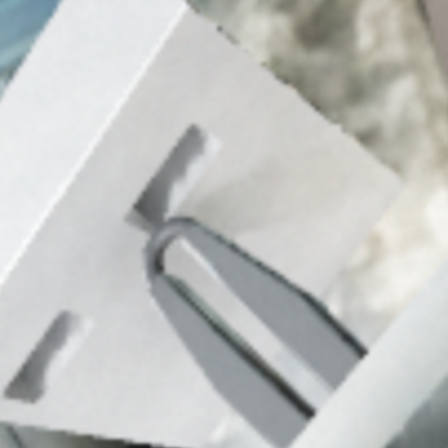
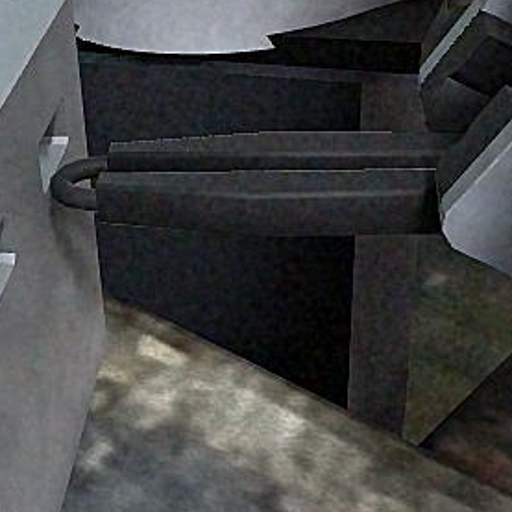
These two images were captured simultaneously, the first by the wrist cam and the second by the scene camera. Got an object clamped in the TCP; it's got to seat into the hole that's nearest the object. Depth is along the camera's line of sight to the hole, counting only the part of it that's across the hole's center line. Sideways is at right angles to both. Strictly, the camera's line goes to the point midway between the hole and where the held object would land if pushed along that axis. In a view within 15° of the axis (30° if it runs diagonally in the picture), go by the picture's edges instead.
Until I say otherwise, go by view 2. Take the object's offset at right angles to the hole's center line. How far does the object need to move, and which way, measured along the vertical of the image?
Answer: 7.0 mm toward the top
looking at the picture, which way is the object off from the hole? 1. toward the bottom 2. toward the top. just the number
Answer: 1
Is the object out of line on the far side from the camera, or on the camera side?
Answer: On the camera side, 7.4 mm.
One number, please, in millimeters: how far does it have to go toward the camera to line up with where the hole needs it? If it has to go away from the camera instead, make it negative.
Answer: -7.4 mm
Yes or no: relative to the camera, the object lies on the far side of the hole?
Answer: No
